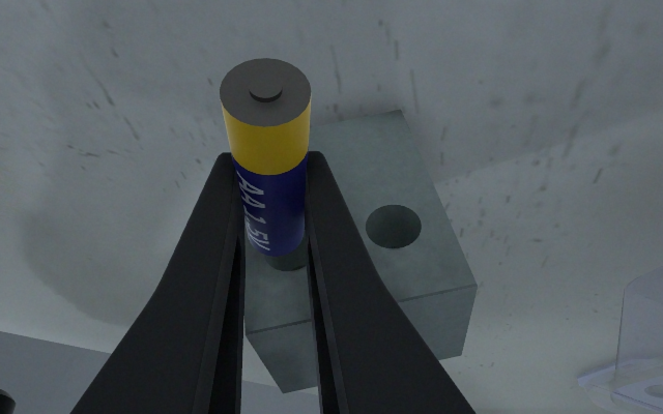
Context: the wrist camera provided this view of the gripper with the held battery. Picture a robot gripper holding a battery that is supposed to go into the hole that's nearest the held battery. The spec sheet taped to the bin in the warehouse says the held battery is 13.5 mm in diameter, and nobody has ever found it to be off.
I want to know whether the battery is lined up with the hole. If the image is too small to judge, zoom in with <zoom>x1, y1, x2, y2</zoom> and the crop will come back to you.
<zoom>80, 50, 400, 370</zoom>
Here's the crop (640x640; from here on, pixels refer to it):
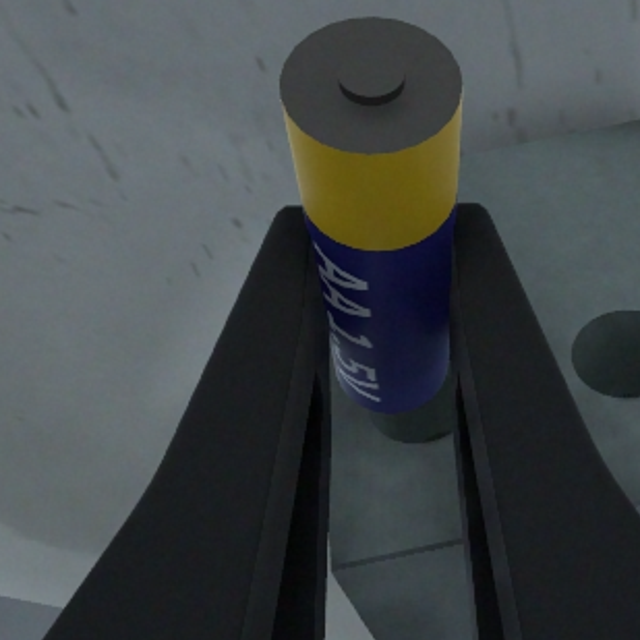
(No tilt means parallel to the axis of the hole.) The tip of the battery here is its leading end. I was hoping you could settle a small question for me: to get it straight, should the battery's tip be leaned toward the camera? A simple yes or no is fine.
Yes
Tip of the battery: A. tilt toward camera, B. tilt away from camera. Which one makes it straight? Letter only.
A
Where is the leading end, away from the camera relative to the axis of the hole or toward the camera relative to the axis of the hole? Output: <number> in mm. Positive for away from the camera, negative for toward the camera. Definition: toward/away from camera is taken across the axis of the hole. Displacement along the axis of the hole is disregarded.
-2
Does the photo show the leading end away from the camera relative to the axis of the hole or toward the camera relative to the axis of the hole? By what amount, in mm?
Toward, 2 mm
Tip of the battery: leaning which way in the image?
Left
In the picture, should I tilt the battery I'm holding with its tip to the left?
No
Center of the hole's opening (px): (422, 395)
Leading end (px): (392, 362)
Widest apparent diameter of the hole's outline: 113 px
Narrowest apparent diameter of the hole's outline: 90 px
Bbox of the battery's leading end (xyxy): [335, 313, 448, 414]
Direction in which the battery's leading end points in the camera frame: [-0.08, 0.48, 0.87]
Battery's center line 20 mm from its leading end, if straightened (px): (350, 248)
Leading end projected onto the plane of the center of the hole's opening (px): (409, 410)
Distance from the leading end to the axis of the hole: 3 mm
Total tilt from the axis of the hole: 16 degrees
